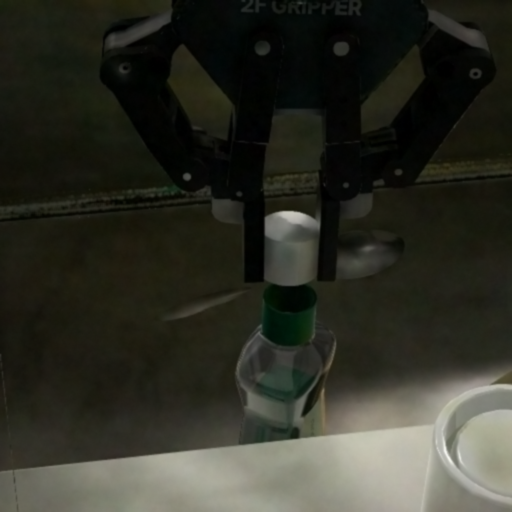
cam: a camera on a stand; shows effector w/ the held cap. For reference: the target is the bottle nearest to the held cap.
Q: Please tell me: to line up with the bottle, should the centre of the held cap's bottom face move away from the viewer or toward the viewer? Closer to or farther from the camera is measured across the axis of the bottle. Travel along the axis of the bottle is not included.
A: toward
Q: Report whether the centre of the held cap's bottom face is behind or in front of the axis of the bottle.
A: behind
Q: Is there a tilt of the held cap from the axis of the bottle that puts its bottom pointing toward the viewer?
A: yes
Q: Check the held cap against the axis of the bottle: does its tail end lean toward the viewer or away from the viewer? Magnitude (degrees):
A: 6° away
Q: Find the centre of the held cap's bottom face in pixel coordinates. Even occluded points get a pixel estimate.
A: [287, 268]
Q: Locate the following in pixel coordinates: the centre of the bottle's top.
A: [289, 296]
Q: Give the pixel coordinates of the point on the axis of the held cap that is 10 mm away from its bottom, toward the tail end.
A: [288, 246]
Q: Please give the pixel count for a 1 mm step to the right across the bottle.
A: 2.7
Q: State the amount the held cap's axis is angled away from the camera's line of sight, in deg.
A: 56
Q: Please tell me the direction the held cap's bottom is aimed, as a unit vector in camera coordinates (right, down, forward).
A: [-0.04, 0.83, 0.55]
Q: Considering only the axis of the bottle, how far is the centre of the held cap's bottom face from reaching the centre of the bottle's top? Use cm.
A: 1.2 cm
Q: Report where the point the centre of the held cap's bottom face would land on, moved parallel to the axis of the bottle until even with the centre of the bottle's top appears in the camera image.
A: [286, 293]
